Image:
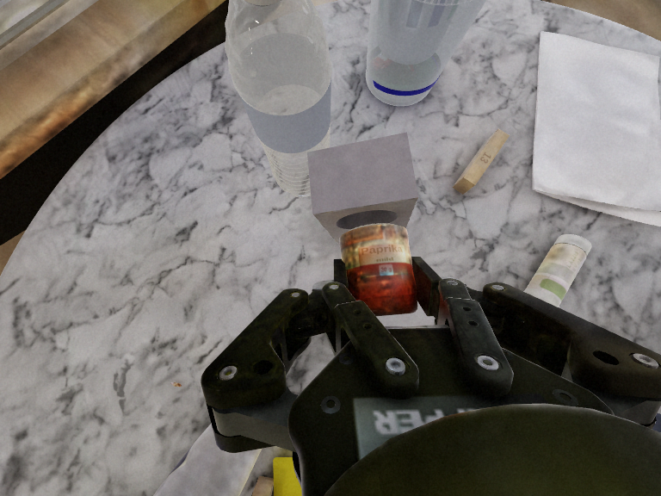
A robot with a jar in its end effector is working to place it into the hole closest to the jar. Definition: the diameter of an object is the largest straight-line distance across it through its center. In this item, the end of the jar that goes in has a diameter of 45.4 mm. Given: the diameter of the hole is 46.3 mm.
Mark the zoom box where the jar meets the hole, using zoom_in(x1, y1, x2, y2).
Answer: zoom_in(320, 170, 500, 350)
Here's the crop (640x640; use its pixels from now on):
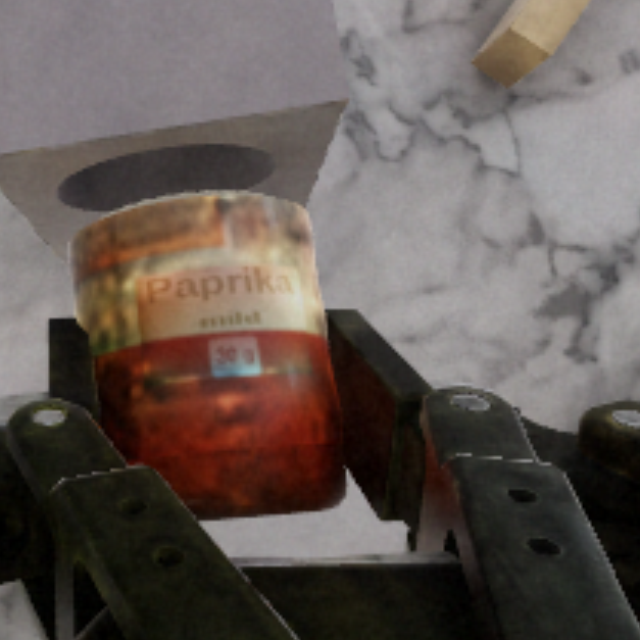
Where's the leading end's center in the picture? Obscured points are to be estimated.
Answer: (184, 221)
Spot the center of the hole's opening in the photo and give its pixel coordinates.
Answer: (165, 182)
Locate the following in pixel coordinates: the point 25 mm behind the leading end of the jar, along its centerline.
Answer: (201, 351)
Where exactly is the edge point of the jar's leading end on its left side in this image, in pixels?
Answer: (83, 235)
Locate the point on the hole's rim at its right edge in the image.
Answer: (277, 165)
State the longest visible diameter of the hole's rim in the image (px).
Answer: 222
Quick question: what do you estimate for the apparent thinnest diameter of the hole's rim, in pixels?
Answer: 61
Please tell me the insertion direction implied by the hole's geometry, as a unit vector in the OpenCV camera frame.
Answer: [-0.10, -0.98, 0.19]
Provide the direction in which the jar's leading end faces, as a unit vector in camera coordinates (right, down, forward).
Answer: [-0.08, -0.96, 0.26]
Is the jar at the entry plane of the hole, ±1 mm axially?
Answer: No
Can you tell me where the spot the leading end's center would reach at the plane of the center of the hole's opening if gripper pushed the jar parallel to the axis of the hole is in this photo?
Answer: (175, 154)
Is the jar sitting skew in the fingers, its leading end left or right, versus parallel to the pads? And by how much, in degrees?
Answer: 3° left
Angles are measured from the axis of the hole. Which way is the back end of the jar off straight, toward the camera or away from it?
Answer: Toward the camera, by 4°.
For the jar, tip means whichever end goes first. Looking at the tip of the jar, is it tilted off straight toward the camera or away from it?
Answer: Away
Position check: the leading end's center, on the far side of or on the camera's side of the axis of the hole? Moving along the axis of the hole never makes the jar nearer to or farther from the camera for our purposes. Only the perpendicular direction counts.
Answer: Camera's side
